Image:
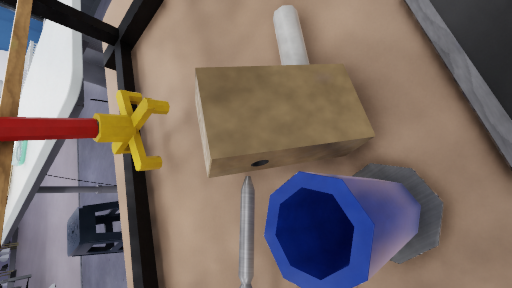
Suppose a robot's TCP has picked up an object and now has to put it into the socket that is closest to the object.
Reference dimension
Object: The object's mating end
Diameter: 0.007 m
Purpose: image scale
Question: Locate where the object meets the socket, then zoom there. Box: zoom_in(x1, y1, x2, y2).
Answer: zoom_in(200, 140, 300, 240)
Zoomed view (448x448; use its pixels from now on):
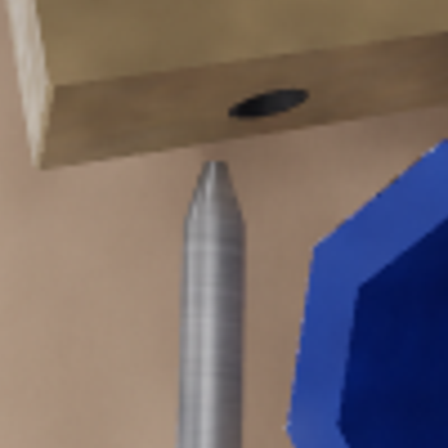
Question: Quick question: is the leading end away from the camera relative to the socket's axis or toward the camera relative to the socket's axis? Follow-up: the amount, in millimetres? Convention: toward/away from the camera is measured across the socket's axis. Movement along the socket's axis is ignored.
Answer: Away, 7.3 mm
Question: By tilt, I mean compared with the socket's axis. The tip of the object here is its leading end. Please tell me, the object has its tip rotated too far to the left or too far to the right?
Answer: Too far to the right.
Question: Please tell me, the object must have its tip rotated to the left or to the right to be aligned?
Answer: To the left.
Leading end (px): [215, 162]
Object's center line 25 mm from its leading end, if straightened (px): [266, 389]
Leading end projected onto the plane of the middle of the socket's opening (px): [209, 137]
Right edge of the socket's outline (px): [302, 96]
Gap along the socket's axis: 3.1 mm
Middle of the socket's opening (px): [268, 104]
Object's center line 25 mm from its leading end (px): [210, 396]
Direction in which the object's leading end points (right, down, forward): [0.01, -0.95, 0.32]
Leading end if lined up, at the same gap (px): [275, 131]
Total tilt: 14°
